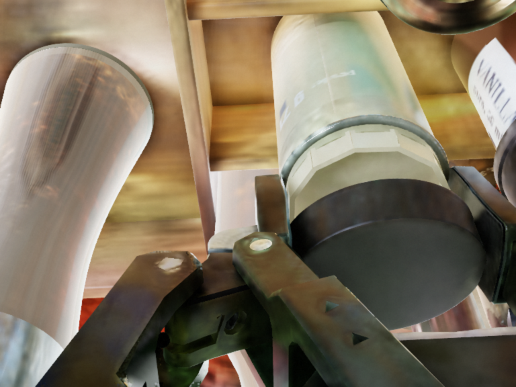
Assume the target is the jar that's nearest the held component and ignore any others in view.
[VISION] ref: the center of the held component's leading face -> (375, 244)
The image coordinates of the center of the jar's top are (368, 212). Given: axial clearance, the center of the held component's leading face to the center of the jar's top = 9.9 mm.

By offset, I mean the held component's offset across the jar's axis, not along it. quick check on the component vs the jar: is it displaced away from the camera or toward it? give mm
away from the camera, 3 mm
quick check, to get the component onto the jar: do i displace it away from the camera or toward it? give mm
toward the camera, 3 mm
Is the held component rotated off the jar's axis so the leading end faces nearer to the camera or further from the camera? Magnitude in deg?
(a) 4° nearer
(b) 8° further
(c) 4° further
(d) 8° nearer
d
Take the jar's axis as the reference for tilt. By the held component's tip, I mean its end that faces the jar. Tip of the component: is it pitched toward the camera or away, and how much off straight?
Toward, 8°
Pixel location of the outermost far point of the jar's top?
(381, 266)
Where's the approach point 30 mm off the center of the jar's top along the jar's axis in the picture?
(389, 297)
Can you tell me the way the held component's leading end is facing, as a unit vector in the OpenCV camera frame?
[-0.06, -0.74, 0.67]
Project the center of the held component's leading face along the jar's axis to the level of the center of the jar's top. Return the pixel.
(369, 219)
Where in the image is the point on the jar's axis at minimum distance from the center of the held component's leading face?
(374, 237)
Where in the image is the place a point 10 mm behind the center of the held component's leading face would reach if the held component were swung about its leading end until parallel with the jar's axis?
(382, 273)
